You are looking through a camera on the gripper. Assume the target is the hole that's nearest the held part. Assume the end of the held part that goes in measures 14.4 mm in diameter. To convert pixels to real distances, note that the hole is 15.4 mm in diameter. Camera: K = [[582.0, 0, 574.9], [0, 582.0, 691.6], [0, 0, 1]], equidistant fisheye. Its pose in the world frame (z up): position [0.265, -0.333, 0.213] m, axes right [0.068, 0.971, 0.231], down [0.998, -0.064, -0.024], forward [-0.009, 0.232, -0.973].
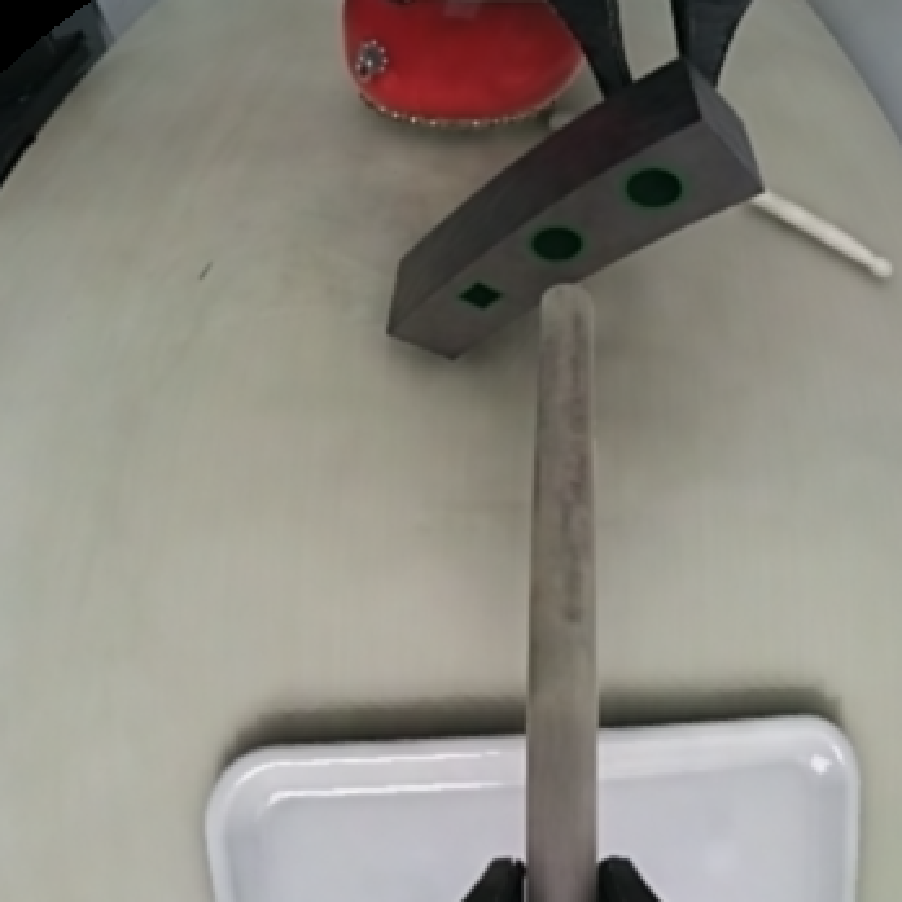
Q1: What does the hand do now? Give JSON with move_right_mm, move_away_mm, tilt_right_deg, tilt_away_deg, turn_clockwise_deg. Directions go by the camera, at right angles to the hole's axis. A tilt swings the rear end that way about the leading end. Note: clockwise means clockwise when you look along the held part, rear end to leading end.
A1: {"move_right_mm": -3.0, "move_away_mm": 2.6, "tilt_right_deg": 1, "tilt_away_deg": 9, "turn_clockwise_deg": 0}

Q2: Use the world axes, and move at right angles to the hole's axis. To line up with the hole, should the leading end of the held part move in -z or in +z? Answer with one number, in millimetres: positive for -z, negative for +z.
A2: 3

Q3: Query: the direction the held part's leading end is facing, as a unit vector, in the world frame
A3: [-0.98, 0.11, -0.15]
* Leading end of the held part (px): (566, 297)
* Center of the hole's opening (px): (557, 244)
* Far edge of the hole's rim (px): (557, 259)
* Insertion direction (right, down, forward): [0.00, -1.00, 0.02]
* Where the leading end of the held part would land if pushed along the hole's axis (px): (567, 238)
